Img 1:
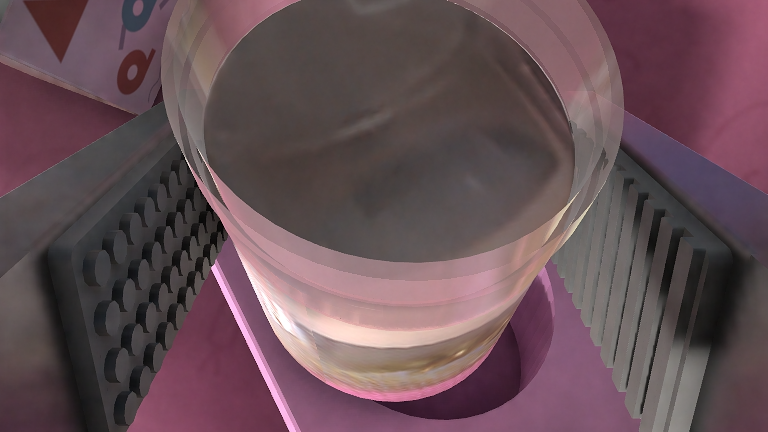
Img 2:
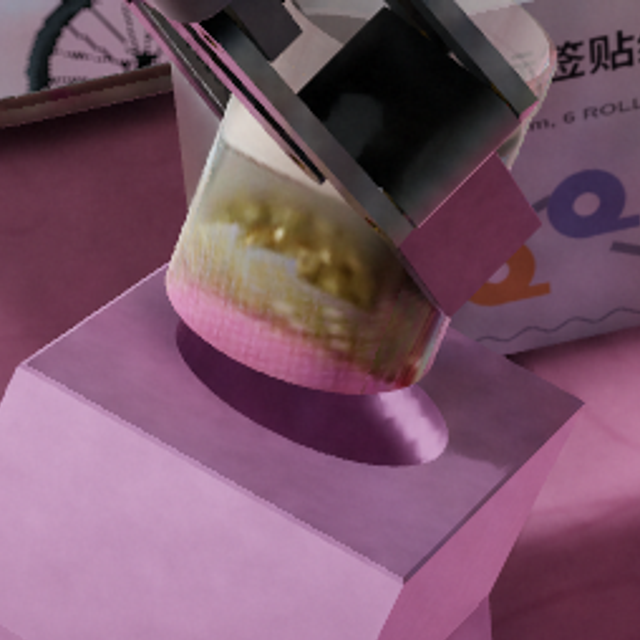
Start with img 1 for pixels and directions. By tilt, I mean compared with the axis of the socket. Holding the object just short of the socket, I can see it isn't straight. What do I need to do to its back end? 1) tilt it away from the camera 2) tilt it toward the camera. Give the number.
1
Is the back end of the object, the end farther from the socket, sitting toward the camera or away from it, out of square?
Toward the camera
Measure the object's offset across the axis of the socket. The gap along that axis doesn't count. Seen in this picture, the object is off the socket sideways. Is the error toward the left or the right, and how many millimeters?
Toward the left, 9.6 mm
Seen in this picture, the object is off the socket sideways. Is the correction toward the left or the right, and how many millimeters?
Toward the right, 9.6 mm
